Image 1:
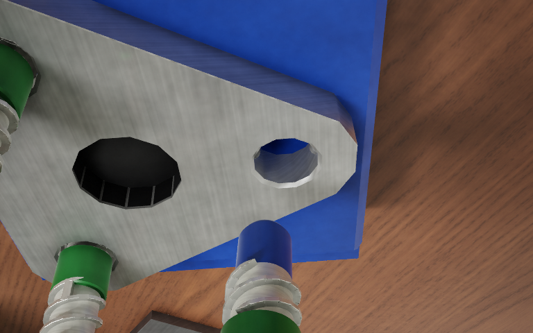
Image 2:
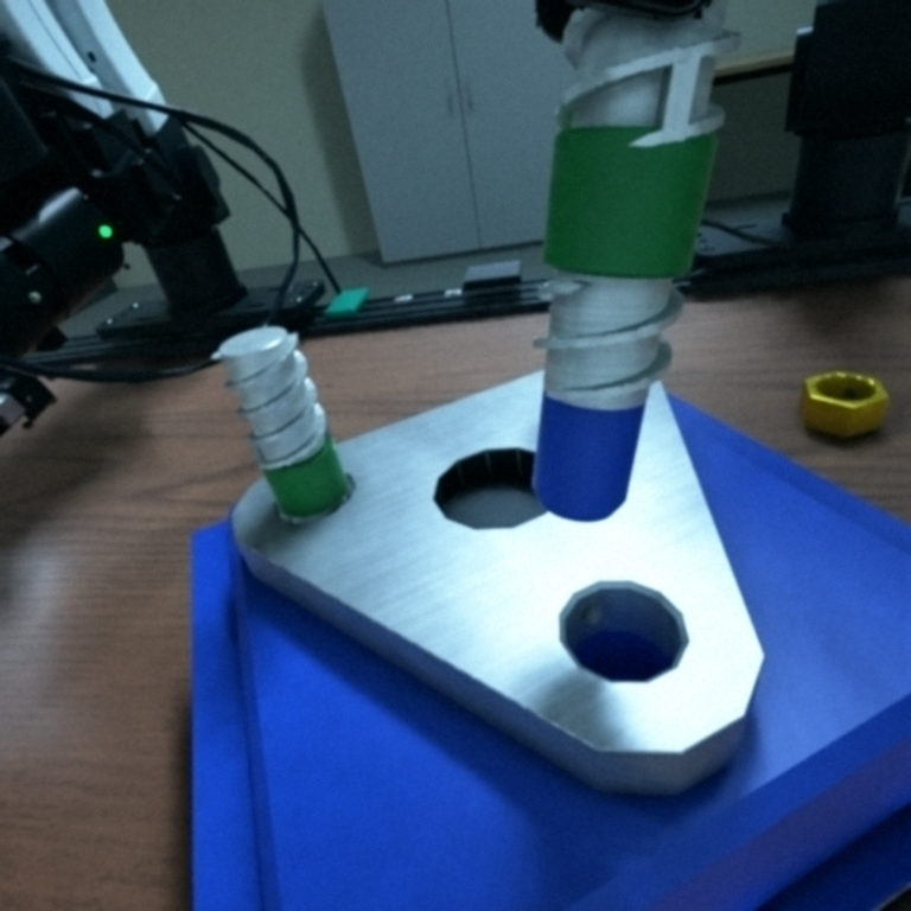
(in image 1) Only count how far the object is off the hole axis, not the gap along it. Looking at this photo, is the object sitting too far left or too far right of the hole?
It's sitting too far left.
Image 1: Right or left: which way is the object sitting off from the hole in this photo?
left
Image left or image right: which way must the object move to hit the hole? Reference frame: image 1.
Image right
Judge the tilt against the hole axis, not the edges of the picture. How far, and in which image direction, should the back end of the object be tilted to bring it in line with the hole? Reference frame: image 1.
3.1° to the right
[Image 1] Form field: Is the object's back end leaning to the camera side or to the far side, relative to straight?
The back end leans 14.0° to the camera side.
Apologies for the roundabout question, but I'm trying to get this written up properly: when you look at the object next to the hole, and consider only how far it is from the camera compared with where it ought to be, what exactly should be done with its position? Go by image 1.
Move it closer to the camera
